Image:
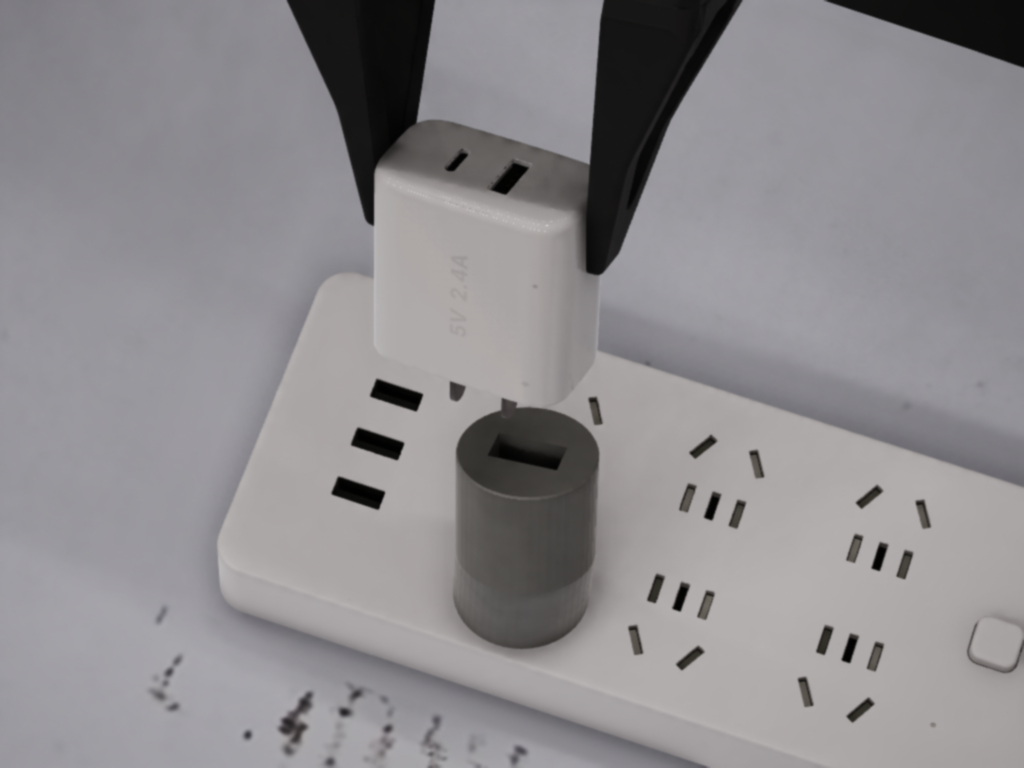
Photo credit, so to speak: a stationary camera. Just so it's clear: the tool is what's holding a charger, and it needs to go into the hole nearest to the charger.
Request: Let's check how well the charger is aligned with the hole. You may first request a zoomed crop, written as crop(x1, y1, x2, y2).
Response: crop(330, 220, 710, 600)
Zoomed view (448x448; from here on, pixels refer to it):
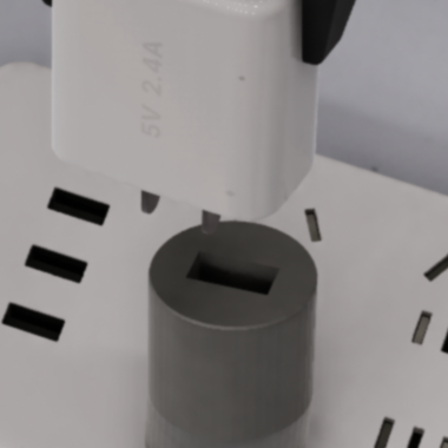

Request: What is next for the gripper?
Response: Twist the charger 9° counterclockwise, as seen from its back end. Move the charger 10 mm right and 2 mm to the far side. Then push it straight in.

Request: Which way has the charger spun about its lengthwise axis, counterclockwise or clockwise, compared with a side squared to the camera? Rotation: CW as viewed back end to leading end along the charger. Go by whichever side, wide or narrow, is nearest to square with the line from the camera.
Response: Clockwise
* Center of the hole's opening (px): x=232, y=273
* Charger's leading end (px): x=180, y=220
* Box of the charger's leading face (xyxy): [141, 202, 220, 239]
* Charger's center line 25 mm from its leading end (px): x=183, y=118
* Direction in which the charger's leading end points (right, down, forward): [-0.02, 0.78, 0.62]
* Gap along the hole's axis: 15 mm
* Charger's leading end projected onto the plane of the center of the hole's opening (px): x=180, y=279
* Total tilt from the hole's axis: 1°
